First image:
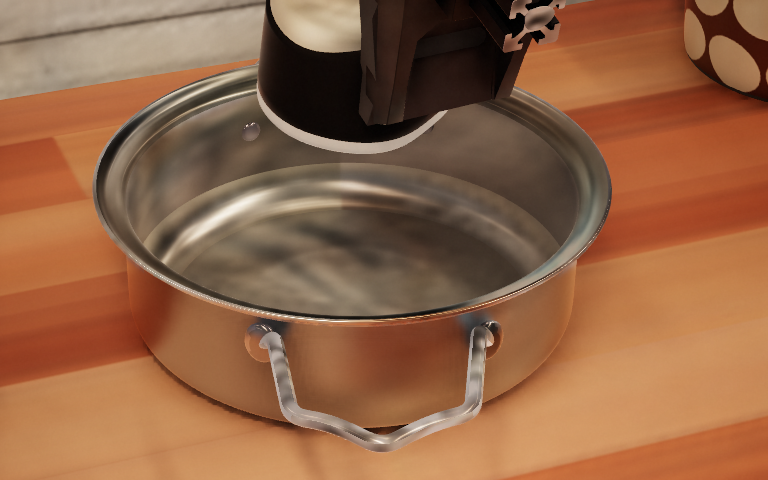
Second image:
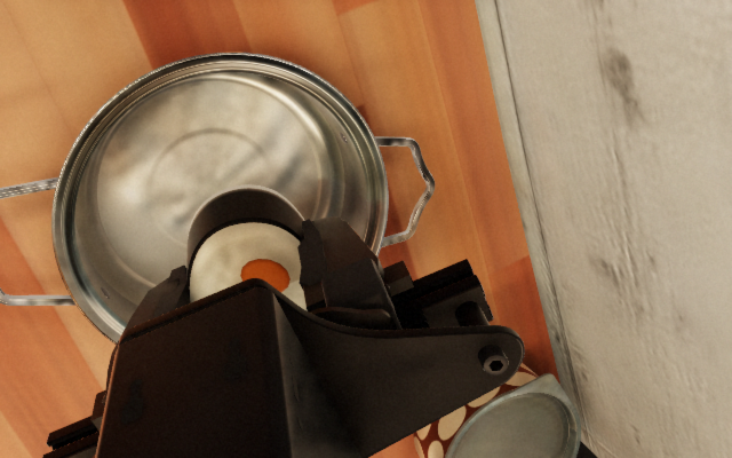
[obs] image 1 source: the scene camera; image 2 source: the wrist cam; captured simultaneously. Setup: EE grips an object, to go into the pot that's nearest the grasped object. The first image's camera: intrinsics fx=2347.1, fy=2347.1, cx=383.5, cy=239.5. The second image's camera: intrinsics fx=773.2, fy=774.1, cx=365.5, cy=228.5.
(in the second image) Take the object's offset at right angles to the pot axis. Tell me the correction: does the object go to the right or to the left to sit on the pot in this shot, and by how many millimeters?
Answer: To the left, 1 millimeter
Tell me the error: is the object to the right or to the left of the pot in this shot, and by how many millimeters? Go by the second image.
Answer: To the right, 1 millimeter
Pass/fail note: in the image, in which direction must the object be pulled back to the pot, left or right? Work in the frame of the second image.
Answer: Left
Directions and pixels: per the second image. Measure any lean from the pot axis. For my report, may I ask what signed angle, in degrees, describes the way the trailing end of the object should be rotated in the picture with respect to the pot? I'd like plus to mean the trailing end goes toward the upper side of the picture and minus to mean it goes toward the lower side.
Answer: +6°
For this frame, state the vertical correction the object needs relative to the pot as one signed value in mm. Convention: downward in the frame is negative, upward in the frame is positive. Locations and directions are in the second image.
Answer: +1 mm
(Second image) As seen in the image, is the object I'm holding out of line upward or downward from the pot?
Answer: downward
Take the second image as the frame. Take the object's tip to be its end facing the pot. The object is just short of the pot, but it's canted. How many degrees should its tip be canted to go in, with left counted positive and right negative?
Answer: +10°
